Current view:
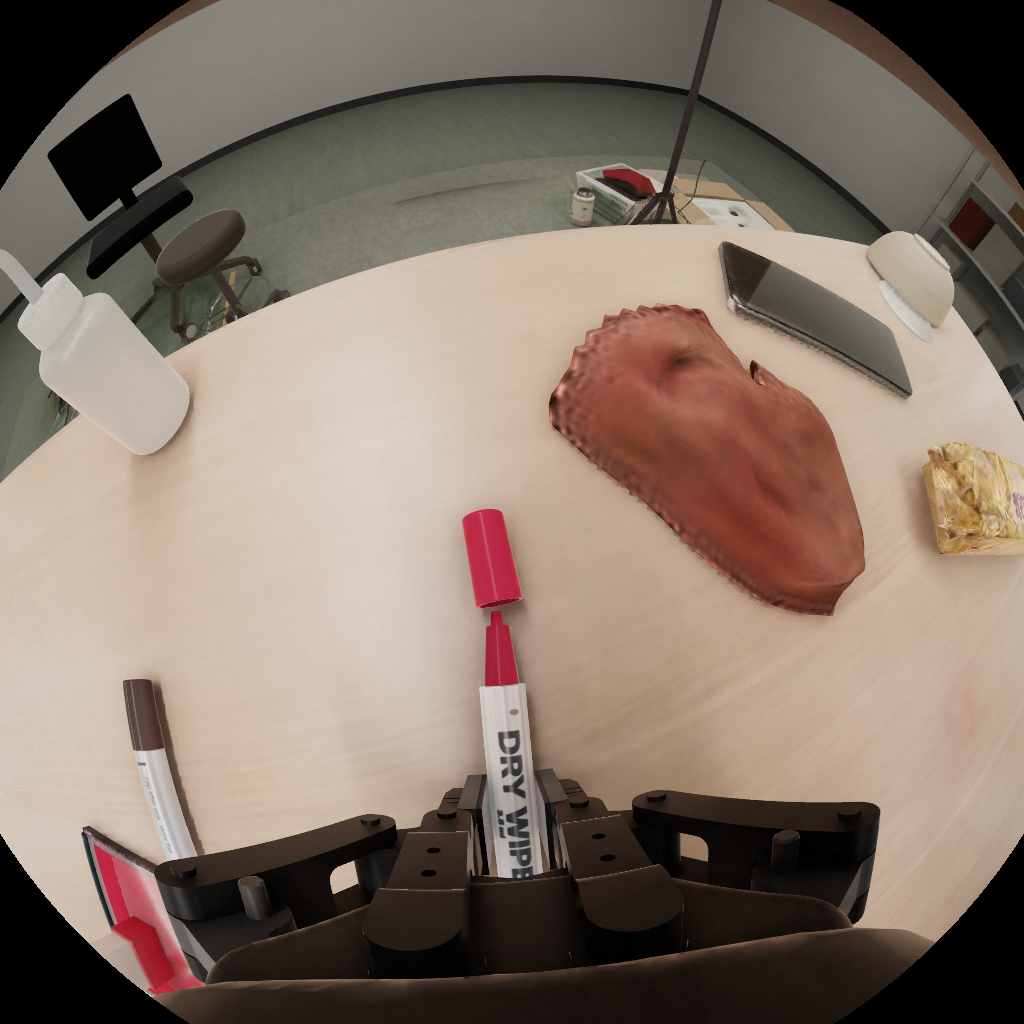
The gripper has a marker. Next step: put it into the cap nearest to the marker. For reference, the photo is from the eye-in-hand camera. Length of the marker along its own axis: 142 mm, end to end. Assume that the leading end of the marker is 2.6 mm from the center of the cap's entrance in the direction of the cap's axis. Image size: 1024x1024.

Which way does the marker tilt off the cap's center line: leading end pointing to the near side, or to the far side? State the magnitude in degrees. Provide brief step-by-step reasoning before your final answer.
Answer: Leading end at [495, 611]
50 mm back along its center line: [508, 754]
If it were straight, that would be at [525, 750]
The difference has a component of 1.4 px to the near side
At about 0.68 px/mm, that's 1.4 / 0.68 = 2.1 mm
Its tail end leans asin(2.1 / 50) = 2° that way, so its leading end points to the far side
=> 2 degrees to the far side
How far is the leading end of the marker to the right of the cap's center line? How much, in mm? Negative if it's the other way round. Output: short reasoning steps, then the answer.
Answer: Leading end at [495, 611], cap at [499, 603]
Gap along the axis ≈ 2.6 mm
Pushed straight in, it lands at [494, 604]
Its miss has a component of 5.2 px left
Scale that way ≈ 2.89 px/mm
Offset = 5.2 / 2.89 = 1.8 mm
=> -1.8
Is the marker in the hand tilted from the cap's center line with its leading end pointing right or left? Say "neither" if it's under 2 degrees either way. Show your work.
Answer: Leading end at [495, 611]
50 mm back along its center line: [508, 754]
If it were straight, that would be at [525, 750]
The difference has a component of 17.8 px left
At about 2.97 px/mm, that's 17.8 / 2.97 = 6.0 mm
Its tail end leans asin(6.0 / 50) = 7° that way, so its leading end points right
=> right
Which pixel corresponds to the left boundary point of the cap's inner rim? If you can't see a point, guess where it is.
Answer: [479, 607]
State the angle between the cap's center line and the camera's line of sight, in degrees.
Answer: 83
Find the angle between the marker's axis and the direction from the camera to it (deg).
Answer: 82
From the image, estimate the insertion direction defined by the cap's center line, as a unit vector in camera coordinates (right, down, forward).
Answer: [-0.21, -0.92, 0.32]
